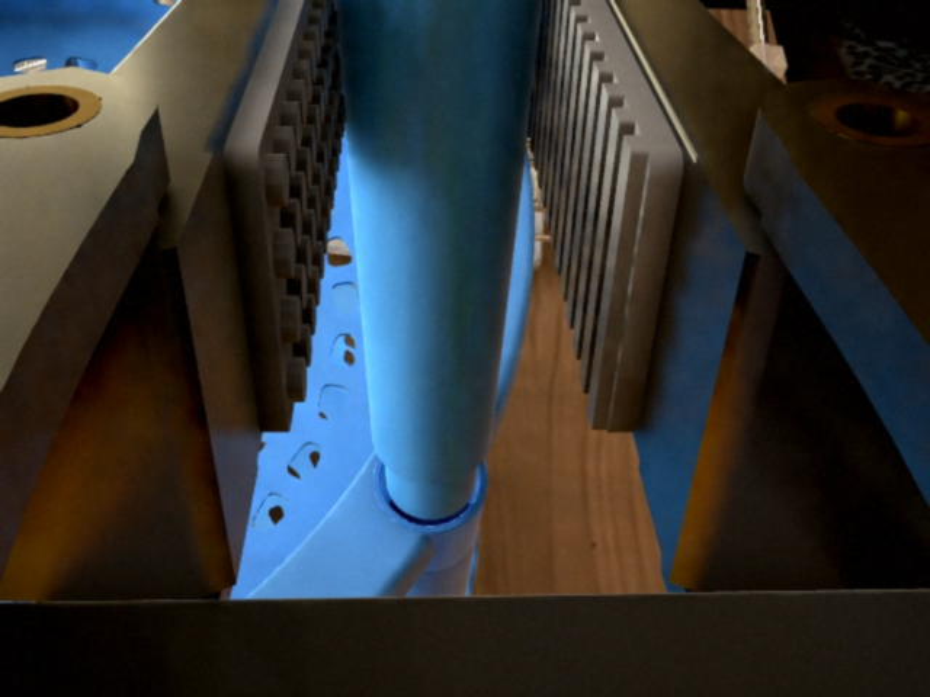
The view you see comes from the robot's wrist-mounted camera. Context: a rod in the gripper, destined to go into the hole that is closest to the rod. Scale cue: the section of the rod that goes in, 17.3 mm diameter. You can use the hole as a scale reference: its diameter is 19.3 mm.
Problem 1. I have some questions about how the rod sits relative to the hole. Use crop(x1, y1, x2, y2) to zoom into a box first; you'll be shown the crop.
crop(270, 250, 630, 610)
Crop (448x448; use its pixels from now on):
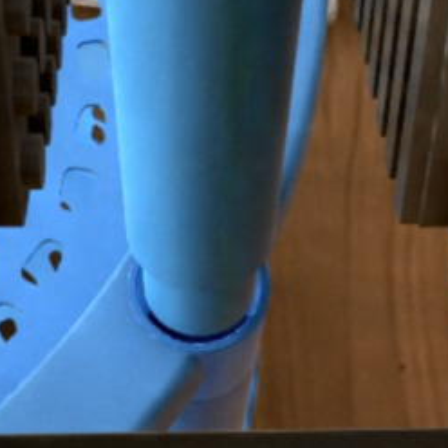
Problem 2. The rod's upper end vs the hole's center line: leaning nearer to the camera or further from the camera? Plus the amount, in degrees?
7° further
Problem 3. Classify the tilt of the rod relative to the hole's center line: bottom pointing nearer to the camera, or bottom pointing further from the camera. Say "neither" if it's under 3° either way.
Nearer
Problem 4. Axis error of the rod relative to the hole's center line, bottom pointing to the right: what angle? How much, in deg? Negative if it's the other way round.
+1
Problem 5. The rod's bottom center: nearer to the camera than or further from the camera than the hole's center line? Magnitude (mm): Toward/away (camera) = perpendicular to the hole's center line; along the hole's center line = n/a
1.8 mm nearer
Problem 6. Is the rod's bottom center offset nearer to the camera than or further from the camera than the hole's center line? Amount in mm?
1.8 mm nearer
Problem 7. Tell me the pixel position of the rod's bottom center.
[199, 287]
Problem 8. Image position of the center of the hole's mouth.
[198, 283]
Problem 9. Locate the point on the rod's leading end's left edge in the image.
[144, 285]
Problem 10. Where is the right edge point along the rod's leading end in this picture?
[255, 288]
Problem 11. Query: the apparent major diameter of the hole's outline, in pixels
123
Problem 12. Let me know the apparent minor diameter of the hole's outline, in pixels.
116
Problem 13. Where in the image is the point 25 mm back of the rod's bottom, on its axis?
[201, 202]
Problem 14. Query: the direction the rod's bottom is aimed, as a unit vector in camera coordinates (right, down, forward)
[-0.04, 0.58, 0.81]
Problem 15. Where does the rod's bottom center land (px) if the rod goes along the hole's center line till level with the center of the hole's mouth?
[199, 293]
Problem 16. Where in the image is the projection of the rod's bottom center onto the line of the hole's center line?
[199, 276]
